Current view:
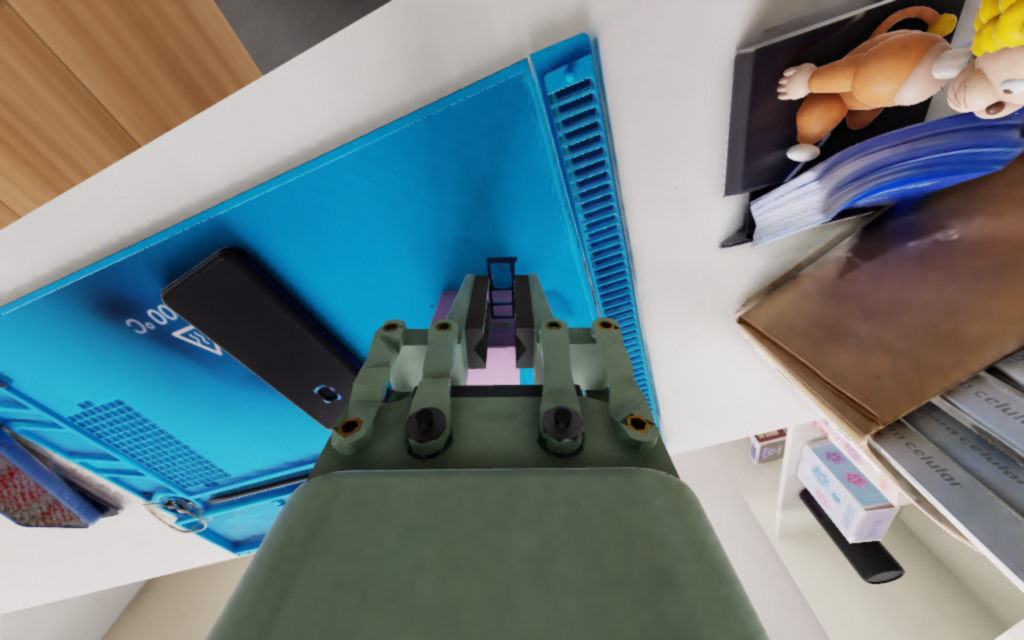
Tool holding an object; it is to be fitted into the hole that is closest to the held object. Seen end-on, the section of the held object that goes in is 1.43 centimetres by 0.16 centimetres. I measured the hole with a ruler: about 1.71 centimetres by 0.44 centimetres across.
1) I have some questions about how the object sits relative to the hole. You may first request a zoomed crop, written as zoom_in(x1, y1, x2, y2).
zoom_in(430, 220, 560, 350)
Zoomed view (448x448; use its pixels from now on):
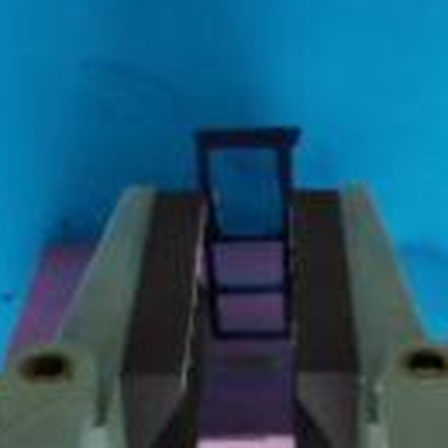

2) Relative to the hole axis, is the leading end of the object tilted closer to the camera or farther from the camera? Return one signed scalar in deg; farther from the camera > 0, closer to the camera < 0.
4

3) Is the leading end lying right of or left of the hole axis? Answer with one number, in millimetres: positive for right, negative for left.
5.0

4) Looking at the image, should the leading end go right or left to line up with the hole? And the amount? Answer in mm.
left, 5.0 mm

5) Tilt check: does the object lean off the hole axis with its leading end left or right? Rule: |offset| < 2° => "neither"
neither
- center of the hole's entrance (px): (224, 362)
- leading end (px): (252, 337)
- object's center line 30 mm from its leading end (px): (242, 176)
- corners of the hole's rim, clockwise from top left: (175, 357), (274, 353), (274, 367), (173, 371)
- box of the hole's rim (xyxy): [173, 353, 274, 371]
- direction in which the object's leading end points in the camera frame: [0.04, 0.80, 0.59]
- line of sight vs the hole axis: 57°
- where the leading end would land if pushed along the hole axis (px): (254, 368)
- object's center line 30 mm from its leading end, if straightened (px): (243, 170)
